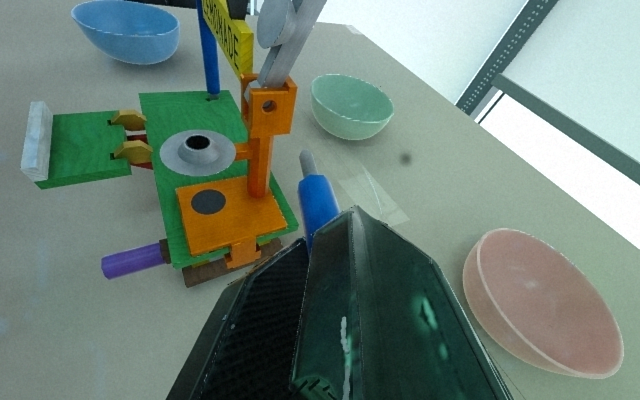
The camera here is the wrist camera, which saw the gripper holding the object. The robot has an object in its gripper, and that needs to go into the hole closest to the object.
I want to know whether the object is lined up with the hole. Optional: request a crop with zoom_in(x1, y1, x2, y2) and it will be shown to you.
zoom_in(250, 70, 410, 230)
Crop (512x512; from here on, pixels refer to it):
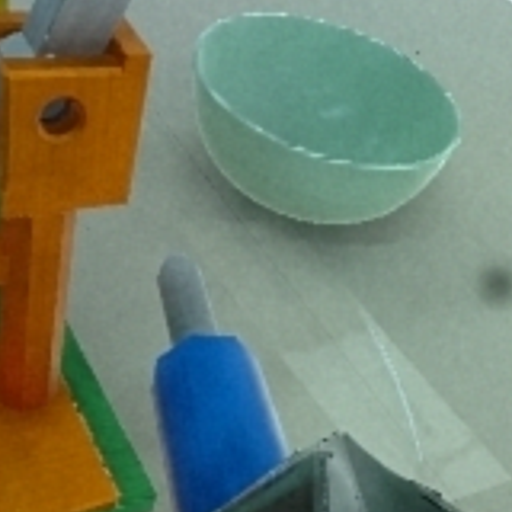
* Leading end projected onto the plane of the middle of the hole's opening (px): (85, 119)
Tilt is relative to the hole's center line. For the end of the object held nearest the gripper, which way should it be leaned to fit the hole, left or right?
right
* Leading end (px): (175, 262)
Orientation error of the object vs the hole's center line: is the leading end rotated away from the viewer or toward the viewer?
Away
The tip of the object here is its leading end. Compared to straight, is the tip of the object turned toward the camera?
No
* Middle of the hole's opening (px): (61, 119)
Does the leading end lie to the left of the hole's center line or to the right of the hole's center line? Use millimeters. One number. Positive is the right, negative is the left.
3.2
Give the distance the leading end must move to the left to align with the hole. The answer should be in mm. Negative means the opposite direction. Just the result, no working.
3.2
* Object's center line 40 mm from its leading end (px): (229, 472)
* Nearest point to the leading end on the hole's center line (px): (149, 265)
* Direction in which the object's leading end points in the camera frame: [-0.18, -0.67, 0.72]
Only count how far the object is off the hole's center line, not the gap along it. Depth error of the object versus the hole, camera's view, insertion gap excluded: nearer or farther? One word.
farther
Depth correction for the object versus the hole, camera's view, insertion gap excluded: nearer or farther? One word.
nearer
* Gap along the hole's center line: 33.7 mm
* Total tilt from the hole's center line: 22°
